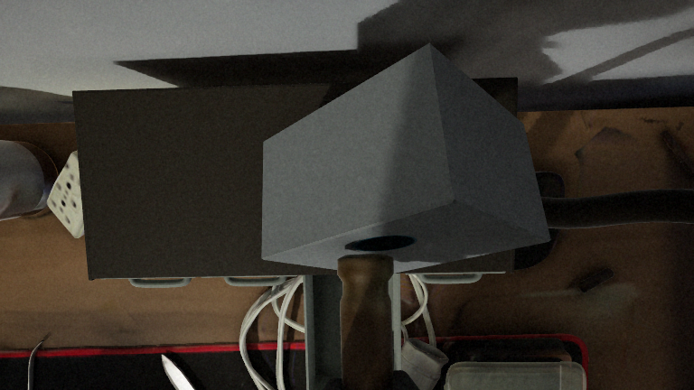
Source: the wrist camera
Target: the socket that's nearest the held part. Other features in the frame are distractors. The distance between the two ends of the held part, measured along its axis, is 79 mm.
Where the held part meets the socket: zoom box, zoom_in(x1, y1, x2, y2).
zoom_in(250, 170, 470, 390)
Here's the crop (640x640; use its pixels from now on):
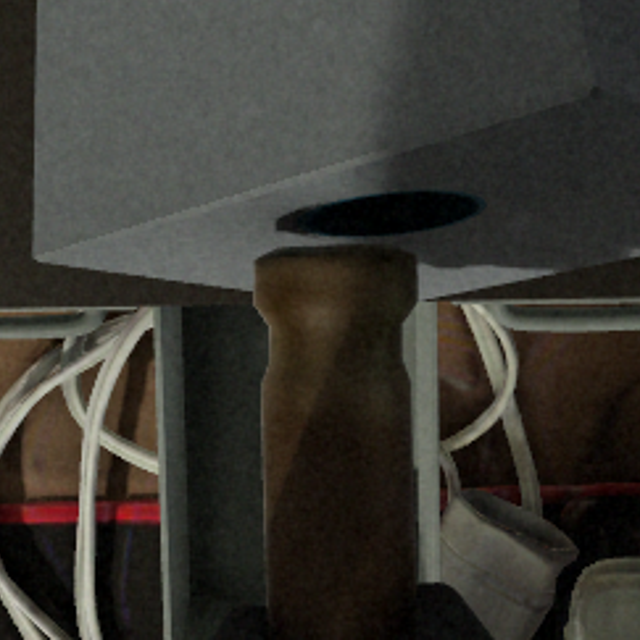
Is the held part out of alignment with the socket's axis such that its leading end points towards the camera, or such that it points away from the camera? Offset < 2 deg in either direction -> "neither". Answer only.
towards
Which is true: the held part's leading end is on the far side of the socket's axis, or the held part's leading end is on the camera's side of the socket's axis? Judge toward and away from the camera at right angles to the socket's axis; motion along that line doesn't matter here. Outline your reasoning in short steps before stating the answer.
Leading end at (334, 244), socket at (390, 215)
Gap along the axis ≈ 2.9 mm
Pushed straight in, it lands at (332, 213)
Its miss has a component of 6.1 px towards the camera
Scale that way ≈ 2.62 px/mm
Offset = 6.1 / 2.62 = 2.3 mm
Answer: camera's side
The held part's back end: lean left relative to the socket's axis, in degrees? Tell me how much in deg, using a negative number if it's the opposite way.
1
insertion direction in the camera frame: [-0.06, -0.93, 0.35]
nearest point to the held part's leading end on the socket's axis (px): (393, 246)
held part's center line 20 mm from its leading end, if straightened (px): (351, 478)
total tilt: 11 deg
